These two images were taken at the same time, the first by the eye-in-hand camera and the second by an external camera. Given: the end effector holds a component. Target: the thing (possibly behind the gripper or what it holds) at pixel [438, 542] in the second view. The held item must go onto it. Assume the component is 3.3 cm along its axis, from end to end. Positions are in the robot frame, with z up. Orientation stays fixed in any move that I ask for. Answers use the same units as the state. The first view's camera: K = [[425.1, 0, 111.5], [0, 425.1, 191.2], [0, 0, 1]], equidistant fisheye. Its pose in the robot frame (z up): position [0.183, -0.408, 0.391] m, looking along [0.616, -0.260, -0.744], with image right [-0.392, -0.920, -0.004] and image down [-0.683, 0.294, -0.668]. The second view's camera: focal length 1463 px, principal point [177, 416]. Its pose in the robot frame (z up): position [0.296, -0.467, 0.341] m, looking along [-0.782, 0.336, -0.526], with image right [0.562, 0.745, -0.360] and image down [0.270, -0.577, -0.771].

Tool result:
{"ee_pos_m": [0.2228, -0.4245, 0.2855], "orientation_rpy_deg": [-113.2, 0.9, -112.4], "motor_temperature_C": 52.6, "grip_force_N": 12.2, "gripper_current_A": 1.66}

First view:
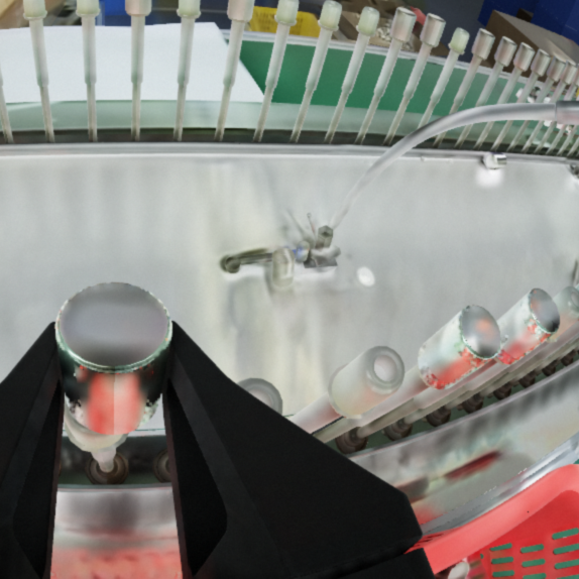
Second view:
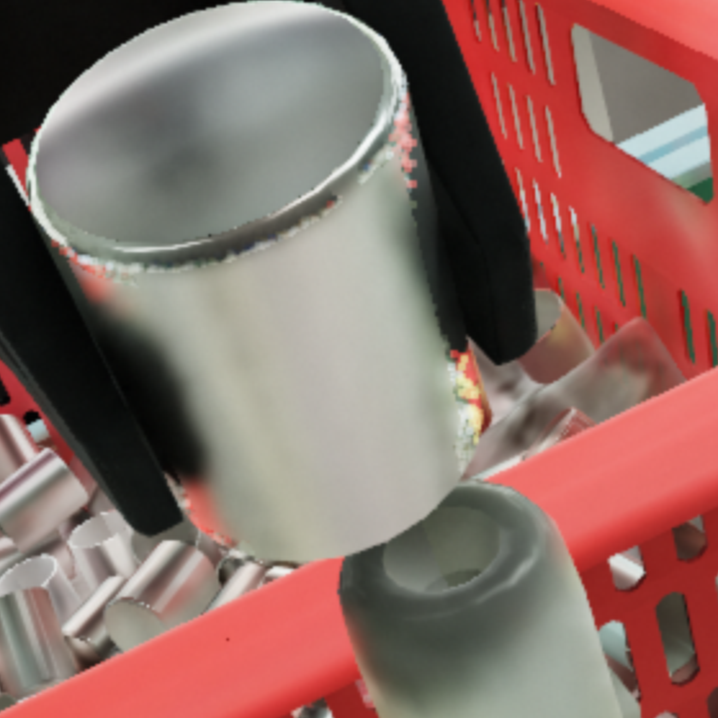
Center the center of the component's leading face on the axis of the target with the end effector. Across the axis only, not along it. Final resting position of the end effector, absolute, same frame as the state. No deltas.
[0.2255, -0.4195, 0.2855]
